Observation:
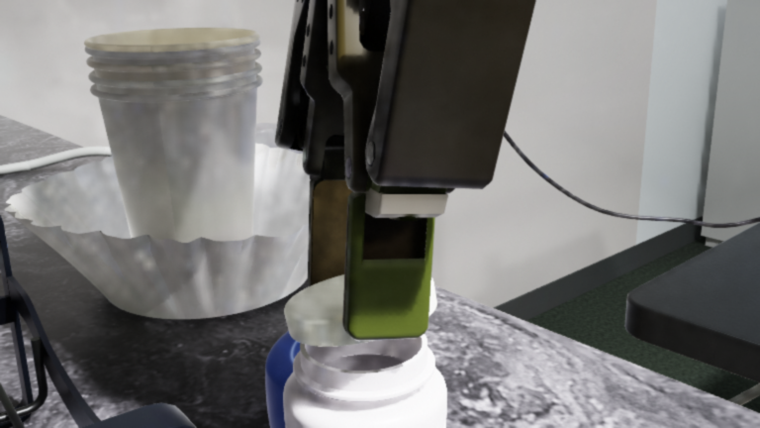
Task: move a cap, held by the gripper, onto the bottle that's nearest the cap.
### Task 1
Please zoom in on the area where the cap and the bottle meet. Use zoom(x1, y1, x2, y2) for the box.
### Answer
zoom(260, 168, 520, 428)
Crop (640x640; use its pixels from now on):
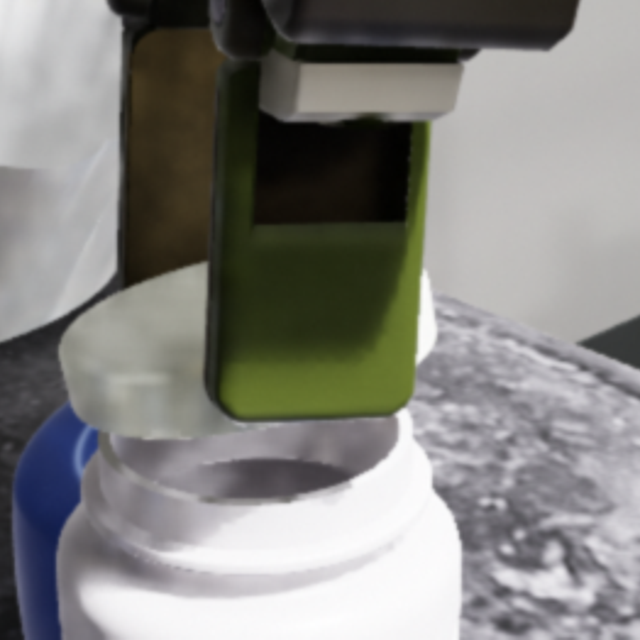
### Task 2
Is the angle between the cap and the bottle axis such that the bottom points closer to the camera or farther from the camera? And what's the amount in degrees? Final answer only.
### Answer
Closer, 6.0 degrees
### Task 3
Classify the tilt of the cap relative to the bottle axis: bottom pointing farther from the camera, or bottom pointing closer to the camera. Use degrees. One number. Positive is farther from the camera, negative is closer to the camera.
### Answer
-6.0
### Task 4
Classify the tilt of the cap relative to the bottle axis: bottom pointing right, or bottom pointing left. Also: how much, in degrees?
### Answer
Right, 9.7 degrees
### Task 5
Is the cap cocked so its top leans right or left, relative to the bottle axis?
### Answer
Left
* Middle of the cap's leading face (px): (254, 364)
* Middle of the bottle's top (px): (255, 427)
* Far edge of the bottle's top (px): (253, 360)
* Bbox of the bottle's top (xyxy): [98, 360, 414, 505]
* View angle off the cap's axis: 71.3 degrees
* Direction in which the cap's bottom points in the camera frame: [0.19, 0.96, 0.20]
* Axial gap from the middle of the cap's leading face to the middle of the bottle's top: 7.9 mm
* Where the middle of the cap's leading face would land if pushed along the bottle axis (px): (255, 425)
